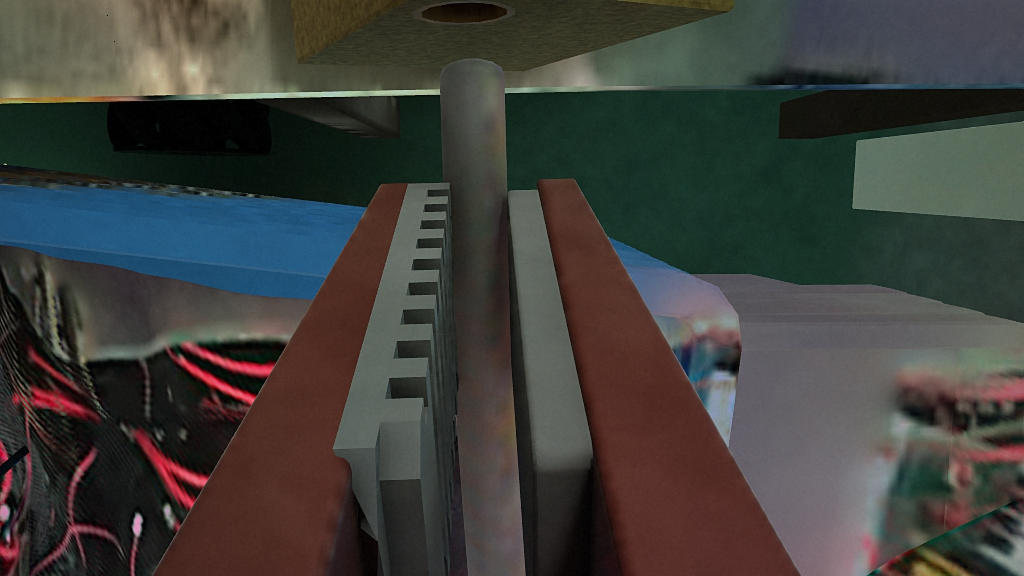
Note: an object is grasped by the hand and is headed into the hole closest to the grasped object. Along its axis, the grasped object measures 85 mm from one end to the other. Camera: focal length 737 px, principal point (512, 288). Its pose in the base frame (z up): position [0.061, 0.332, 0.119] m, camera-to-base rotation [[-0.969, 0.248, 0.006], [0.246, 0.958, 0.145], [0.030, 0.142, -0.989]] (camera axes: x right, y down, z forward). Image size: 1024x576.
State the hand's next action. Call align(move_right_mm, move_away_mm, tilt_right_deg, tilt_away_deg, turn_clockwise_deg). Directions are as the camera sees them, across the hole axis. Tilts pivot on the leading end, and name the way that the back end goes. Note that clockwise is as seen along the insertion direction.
align(-0.3, 3.6, 0, -5, 0)
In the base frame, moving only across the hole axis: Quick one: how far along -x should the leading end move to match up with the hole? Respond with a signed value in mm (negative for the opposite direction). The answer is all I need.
-0.4
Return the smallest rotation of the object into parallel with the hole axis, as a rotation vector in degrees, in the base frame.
[5, -1, 1]
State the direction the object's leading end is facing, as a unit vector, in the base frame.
[-0.20, -0.98, 0.09]
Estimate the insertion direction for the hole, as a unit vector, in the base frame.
[-0.19, -0.98, 0.00]
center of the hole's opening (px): (464, 13)
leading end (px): (470, 59)
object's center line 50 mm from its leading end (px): (496, 525)
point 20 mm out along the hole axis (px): (477, 213)
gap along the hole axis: 5.0 mm
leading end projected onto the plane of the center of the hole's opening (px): (467, 4)
